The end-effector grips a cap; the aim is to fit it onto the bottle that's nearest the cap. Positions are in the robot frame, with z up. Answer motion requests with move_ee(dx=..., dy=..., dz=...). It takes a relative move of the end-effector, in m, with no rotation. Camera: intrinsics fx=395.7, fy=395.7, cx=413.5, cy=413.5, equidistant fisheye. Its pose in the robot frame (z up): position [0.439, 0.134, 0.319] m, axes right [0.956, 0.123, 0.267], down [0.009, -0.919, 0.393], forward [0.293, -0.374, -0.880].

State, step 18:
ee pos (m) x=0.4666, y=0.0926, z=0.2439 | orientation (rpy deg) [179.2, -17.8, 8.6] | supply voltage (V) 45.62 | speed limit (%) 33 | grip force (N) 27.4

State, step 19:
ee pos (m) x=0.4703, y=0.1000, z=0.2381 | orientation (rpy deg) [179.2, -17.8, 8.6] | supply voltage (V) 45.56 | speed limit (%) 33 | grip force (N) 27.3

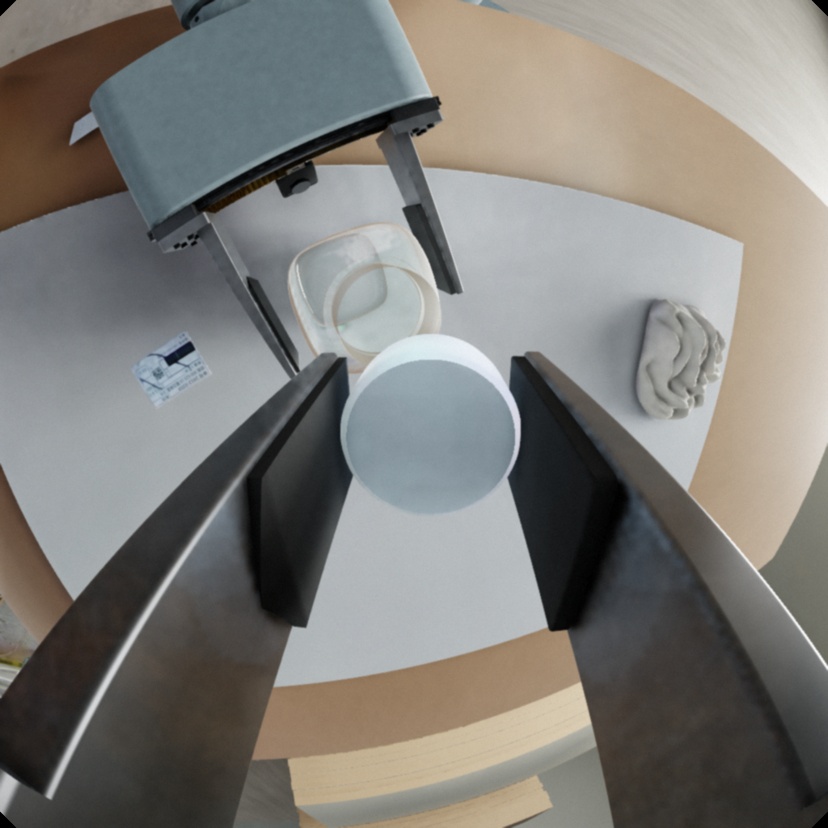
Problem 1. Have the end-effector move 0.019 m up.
move_ee(dx=0.0000, dy=0.0000, dz=0.0190)
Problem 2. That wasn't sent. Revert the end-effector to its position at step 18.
move_ee(dx=-0.0037, dy=-0.0074, dz=0.0058)
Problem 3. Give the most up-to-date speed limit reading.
33%
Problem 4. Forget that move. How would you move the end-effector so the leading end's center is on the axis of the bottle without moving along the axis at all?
move_ee(dx=-0.0049, dy=0.0161, dz=0.0000)
